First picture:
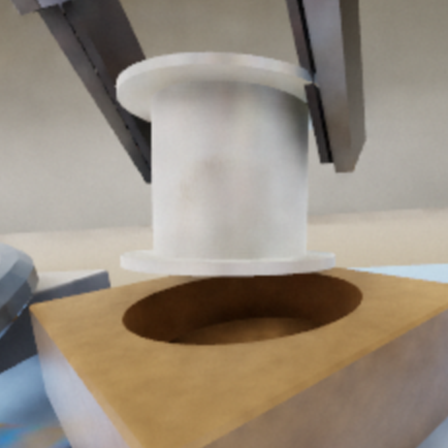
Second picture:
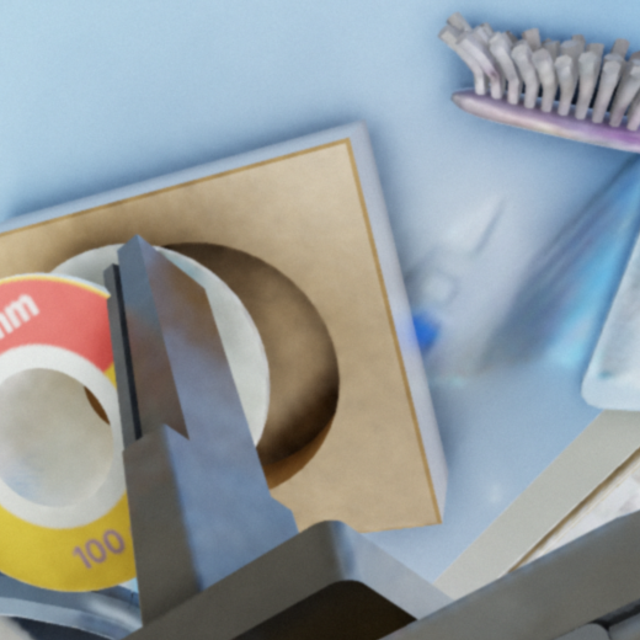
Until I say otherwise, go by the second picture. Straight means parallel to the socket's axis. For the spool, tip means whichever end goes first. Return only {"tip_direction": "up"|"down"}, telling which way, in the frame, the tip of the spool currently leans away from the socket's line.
{"tip_direction": "down"}

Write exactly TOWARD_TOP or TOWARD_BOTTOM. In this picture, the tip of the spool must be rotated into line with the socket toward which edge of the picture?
TOWARD_TOP

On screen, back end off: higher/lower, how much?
Higher, 6.3°

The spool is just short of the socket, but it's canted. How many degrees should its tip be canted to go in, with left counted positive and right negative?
+3.5°

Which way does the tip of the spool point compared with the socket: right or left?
Right

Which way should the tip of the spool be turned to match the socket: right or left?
Left

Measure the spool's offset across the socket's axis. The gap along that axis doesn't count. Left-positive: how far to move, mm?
-10 mm

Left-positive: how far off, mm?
10 mm

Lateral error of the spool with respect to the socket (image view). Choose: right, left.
Left
